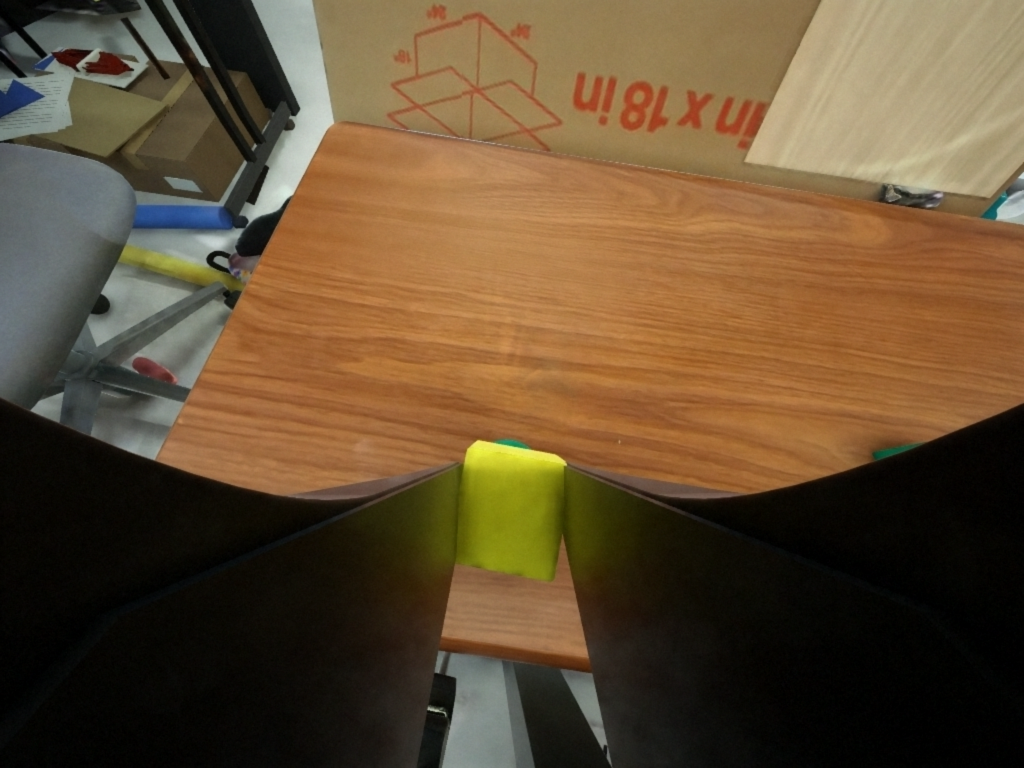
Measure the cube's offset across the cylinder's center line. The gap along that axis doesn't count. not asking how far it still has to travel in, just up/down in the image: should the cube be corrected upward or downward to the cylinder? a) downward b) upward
b
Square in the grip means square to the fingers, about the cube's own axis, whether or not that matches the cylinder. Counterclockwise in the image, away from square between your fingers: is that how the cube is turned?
No
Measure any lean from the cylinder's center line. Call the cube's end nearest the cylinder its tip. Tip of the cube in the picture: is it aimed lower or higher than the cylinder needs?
higher
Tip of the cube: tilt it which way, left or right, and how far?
3° to the left
